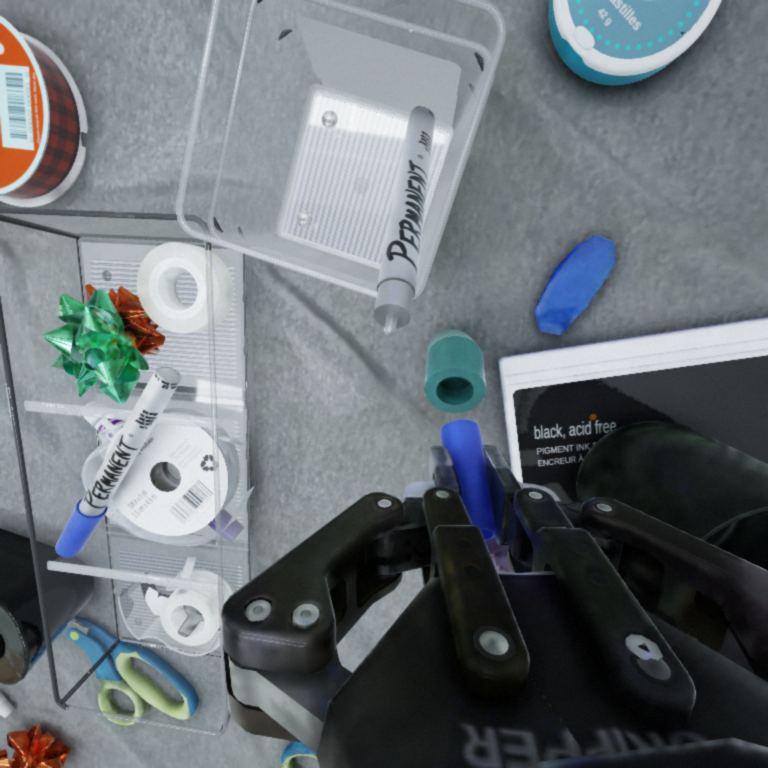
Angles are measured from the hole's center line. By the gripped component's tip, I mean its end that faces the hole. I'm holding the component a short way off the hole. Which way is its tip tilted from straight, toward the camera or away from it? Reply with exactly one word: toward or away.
toward
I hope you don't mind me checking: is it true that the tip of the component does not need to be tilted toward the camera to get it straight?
Yes
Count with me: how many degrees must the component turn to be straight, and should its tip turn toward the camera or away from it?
11 degrees, away from the camera.
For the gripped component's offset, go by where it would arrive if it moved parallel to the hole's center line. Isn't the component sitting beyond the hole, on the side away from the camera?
No
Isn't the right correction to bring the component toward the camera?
No
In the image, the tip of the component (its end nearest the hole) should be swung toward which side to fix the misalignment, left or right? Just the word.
right
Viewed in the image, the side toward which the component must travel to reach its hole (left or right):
Left
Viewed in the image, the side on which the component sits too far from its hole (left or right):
Right
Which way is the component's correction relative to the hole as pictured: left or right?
Left
